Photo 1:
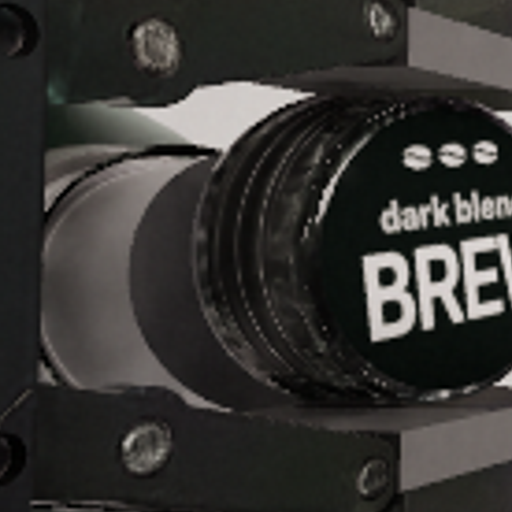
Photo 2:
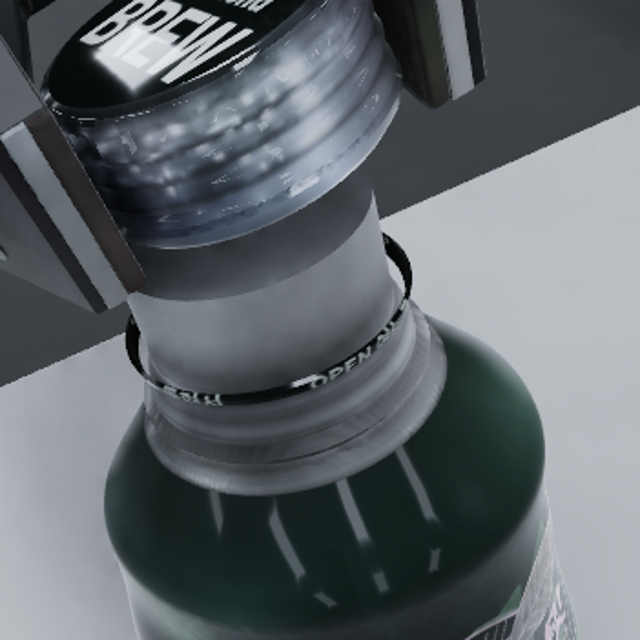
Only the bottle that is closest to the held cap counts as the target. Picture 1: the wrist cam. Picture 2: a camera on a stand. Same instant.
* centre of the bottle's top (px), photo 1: (276, 281)
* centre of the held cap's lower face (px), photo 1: (345, 248)
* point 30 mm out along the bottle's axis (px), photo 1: (464, 248)
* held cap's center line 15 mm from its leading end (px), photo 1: (437, 248)
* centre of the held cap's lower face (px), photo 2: (246, 150)
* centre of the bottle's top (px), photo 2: (237, 218)
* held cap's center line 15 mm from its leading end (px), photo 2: (195, 37)
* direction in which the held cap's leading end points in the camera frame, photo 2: [0.44, 0.66, 0.61]
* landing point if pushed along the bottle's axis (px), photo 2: (264, 215)
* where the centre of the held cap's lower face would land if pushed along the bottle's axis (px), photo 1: (290, 258)

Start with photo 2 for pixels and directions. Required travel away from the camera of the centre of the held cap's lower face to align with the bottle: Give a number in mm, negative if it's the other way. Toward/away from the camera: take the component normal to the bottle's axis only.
1.3
